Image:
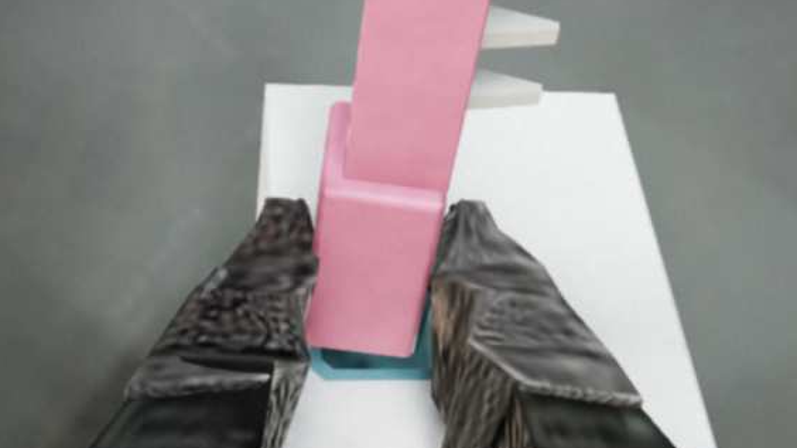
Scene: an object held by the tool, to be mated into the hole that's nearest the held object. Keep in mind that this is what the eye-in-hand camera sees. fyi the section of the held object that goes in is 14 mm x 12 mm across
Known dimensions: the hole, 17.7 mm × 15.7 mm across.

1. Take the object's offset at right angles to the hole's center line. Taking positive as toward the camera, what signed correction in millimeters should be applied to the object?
-3.6 mm
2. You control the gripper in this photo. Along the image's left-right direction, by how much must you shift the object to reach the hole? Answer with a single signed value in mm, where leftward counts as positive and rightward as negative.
-2.7 mm
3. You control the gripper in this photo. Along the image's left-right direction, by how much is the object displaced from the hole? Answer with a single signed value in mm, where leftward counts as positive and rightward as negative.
+2.7 mm
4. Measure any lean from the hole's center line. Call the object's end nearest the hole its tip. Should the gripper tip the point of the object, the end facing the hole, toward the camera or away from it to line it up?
Away from it
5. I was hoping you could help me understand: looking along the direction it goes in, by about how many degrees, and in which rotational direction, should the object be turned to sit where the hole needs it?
9° counterclockwise
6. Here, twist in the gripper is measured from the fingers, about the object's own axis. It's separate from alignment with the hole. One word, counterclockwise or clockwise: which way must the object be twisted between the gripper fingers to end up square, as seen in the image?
counterclockwise
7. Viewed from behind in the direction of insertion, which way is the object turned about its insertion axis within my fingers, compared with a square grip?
Clockwise
